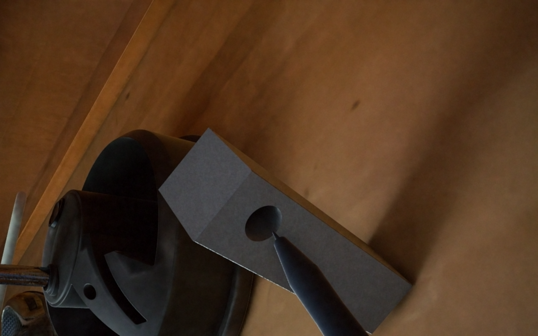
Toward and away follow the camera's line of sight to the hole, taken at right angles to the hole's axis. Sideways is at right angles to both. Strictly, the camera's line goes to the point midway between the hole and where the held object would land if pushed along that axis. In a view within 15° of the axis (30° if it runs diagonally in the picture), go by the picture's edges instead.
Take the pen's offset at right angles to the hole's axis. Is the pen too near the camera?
Yes
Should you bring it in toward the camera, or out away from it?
Out away from it
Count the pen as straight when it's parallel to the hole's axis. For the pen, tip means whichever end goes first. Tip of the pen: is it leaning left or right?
Right.
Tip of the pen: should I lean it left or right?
Left.
